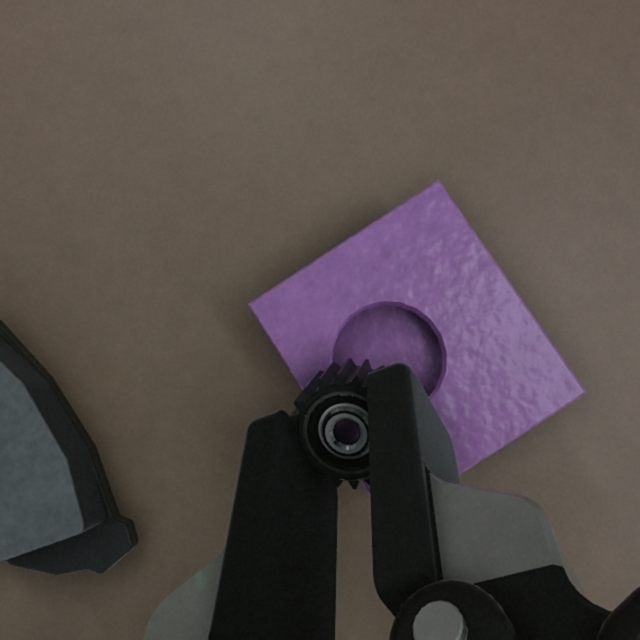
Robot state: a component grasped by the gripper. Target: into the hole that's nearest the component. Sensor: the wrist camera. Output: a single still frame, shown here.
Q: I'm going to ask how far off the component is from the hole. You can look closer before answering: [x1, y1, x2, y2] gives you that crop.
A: [160, 240, 550, 630]
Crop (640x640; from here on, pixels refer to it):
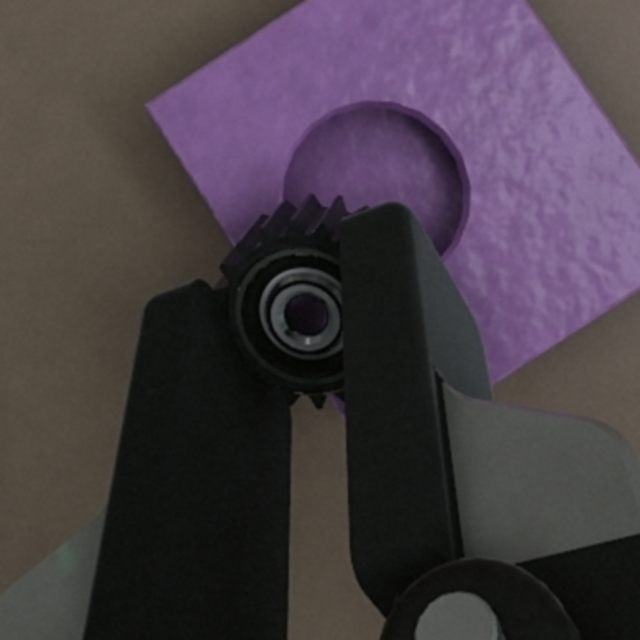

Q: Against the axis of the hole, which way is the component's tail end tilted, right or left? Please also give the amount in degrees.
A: 10° left

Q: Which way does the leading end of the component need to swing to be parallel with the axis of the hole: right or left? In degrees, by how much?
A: 10° left

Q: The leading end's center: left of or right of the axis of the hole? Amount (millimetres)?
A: 6 mm left

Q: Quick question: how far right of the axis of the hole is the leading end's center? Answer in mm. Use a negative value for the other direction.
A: -6

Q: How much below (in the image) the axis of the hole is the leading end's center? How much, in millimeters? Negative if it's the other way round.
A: 9

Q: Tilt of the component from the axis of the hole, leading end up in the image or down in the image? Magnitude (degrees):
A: 17° up

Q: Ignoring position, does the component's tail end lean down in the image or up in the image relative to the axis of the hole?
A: down
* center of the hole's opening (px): [374, 195]
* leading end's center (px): [325, 279]
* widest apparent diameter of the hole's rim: 193 px
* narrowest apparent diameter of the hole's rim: 188 px
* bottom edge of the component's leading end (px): [330, 364]
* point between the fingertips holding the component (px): [315, 313]
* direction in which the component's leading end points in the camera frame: [0.24, -0.21, 0.95]

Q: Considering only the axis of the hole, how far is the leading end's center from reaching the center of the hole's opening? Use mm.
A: Hard to tell from nearly end-on: probably 0 to 8 mm. A look from the side would settle it.
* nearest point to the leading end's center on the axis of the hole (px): [376, 193]
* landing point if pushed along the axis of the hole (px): [325, 276]
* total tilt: 20°
